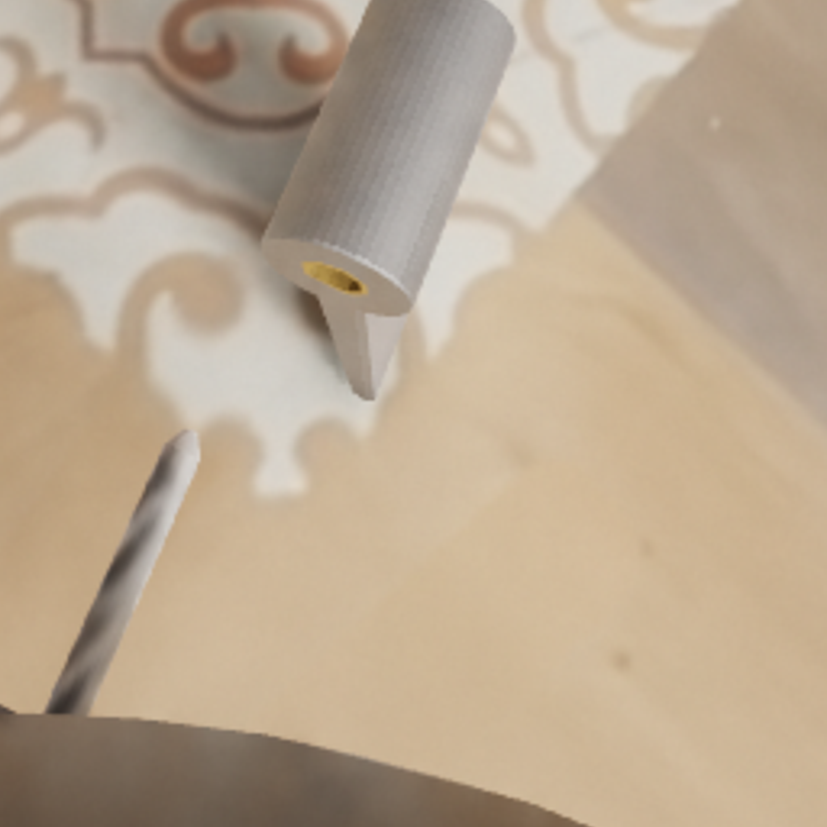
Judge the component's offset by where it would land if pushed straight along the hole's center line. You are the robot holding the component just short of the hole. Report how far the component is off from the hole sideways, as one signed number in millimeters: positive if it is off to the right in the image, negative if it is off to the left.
-10 mm
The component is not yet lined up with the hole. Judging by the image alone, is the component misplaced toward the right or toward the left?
Toward the left
